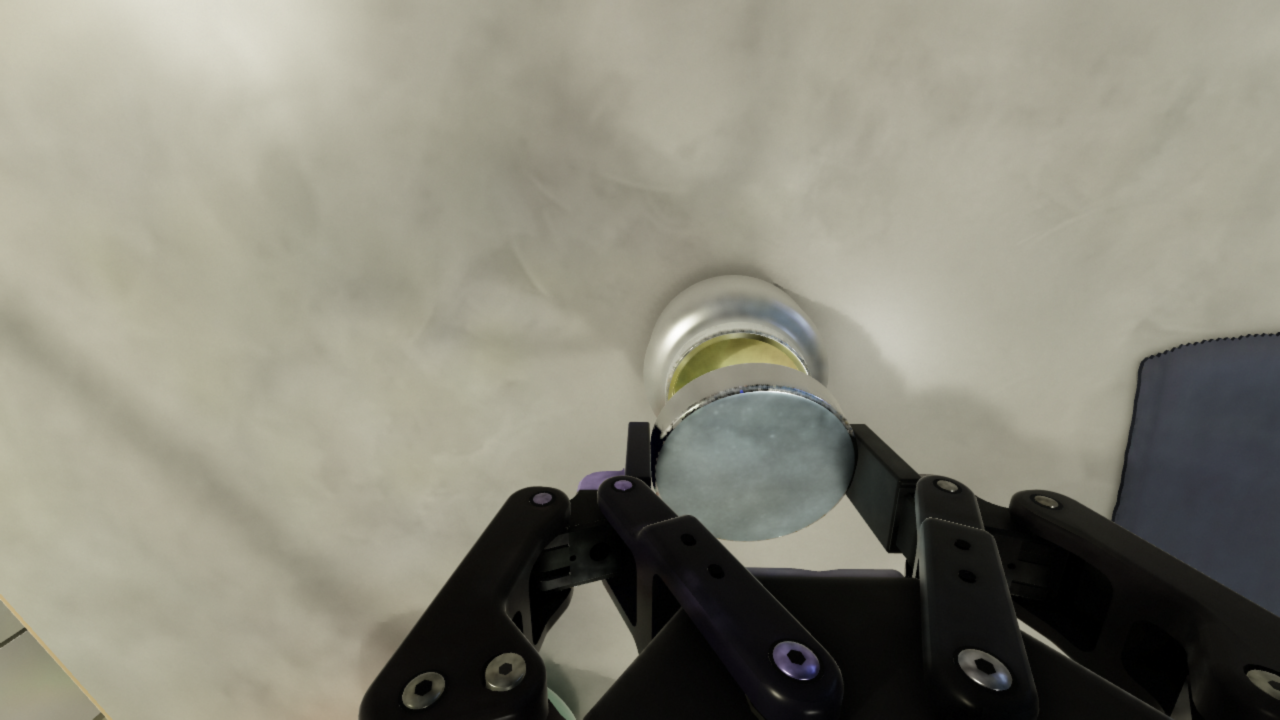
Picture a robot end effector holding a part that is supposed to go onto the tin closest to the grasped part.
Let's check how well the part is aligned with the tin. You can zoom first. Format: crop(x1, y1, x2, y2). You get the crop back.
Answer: crop(510, 210, 890, 590)
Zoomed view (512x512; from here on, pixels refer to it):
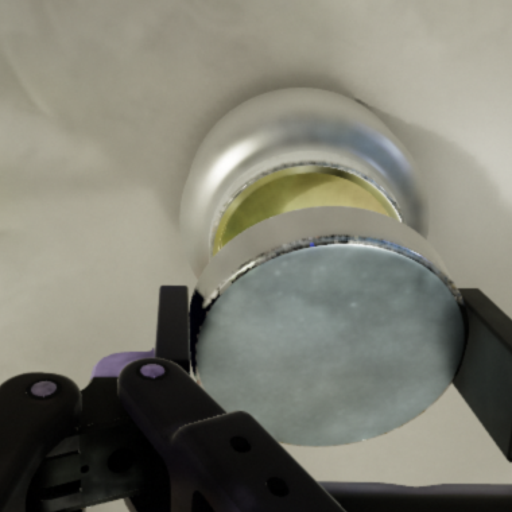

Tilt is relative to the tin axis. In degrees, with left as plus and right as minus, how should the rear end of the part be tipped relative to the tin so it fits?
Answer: +2°

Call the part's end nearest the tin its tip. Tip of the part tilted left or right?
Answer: Left

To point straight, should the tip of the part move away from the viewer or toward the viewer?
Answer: away

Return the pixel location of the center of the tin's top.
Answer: [308, 257]

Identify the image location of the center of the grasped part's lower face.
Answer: [318, 316]

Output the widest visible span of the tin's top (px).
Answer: 203 px

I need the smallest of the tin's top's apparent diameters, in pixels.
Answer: 182 px

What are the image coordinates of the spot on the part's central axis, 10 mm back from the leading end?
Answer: [325, 344]

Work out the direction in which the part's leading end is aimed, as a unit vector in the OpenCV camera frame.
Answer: [0.02, -0.49, 0.87]

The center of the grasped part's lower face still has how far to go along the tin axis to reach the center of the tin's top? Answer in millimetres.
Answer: 35.6 mm

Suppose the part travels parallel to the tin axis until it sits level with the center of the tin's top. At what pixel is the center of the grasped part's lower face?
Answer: [306, 257]

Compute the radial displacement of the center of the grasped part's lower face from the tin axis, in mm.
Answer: 0.4 mm
